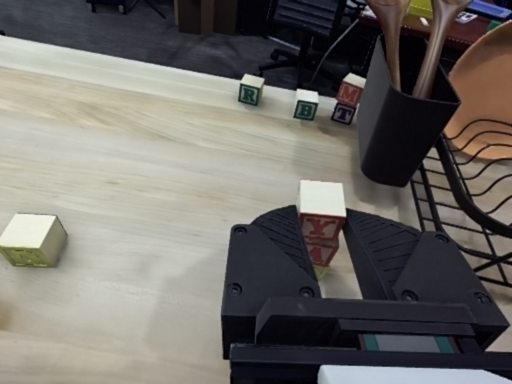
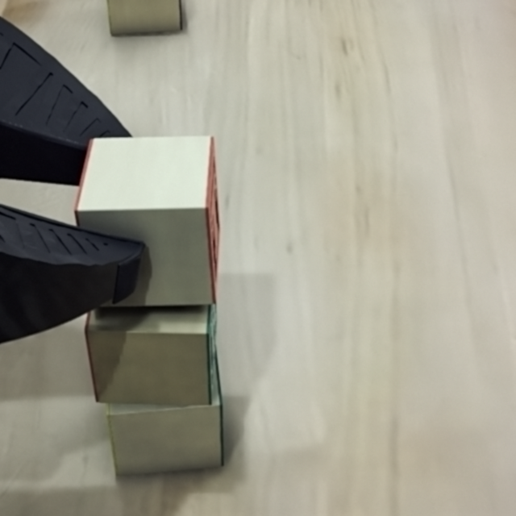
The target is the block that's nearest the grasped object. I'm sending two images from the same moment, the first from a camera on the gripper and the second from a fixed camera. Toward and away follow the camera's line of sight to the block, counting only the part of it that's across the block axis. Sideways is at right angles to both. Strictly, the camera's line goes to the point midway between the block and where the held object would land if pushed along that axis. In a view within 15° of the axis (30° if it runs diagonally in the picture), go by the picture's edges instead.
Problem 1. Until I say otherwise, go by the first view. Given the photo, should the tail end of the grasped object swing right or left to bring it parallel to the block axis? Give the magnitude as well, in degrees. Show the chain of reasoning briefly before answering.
Bottom at (314, 222)
20 mm back along its center line: (319, 205)
If it were straight, that would be at (322, 204)
The difference has a component of 2.5 px left
At about 1.48 px/mm, that's 2.5 / 1.48 = 1.7 mm
Its tail end leans asin(1.7 / 20) = 5° that way, so its bottom points right
Answer: Right, 5°

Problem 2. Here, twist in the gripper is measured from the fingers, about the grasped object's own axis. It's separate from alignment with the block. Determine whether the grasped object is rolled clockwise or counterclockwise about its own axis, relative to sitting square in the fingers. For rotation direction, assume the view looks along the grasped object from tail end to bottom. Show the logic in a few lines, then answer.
Across its bottom, its midline runs from (295, 220) to (334, 224)
Square in the fingers, that would run from (295, 221) to (334, 222)
So it's rolled about 4° clockwise
Answer: Clockwise

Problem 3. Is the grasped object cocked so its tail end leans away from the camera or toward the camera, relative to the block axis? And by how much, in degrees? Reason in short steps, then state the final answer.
If it were straight, the grasped object would be seen about 42° from end-on
It's seen about 37° from end-on
Its tail end leans 42 - 37 = 5° toward the camera, so its bottom points away from the camera
Answer: Toward, 5°
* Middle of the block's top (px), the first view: (318, 227)
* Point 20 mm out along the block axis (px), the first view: (327, 210)
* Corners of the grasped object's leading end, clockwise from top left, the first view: (295, 204), (333, 208), (336, 241), (294, 237)
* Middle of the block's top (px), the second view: (152, 287)
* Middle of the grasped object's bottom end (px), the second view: (158, 267)
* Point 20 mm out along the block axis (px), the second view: (147, 229)
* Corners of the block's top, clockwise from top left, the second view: (98, 243), (216, 246), (210, 333), (83, 330)
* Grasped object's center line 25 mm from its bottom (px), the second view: (148, 185)
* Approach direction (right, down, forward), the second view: [-0.01, 0.70, 0.72]
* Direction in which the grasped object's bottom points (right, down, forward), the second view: [0.03, 0.77, 0.63]
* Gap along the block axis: 3.1 mm
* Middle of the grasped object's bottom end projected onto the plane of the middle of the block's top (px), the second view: (158, 275)
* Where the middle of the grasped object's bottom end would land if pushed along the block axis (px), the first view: (313, 224)
